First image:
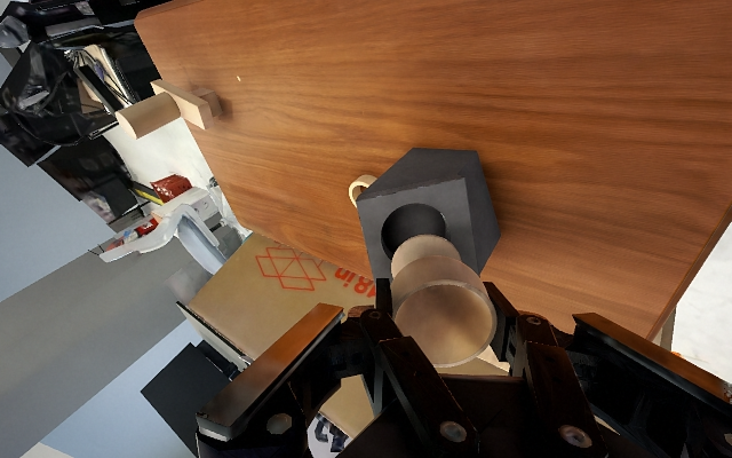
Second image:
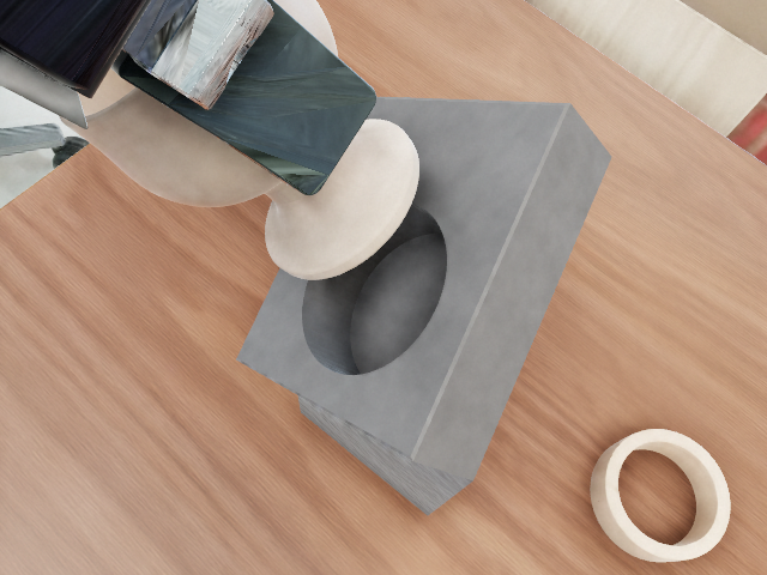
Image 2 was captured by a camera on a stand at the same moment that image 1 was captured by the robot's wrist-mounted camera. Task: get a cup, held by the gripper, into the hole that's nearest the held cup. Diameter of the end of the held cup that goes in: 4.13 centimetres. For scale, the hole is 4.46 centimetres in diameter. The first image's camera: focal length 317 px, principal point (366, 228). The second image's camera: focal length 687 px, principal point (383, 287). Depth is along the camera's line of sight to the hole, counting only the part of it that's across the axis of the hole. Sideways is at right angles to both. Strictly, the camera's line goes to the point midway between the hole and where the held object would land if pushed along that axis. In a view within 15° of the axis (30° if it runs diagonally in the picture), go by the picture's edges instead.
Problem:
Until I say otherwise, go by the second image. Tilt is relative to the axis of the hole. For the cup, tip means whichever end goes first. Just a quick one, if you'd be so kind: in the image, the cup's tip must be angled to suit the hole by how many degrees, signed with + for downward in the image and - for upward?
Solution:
-7°
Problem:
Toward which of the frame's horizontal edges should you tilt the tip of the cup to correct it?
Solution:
Toward the top edge
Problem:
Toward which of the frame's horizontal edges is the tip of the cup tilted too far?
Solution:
Toward the bottom edge
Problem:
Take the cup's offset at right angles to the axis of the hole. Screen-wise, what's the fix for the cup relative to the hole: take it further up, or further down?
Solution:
Take it further down on the screen.
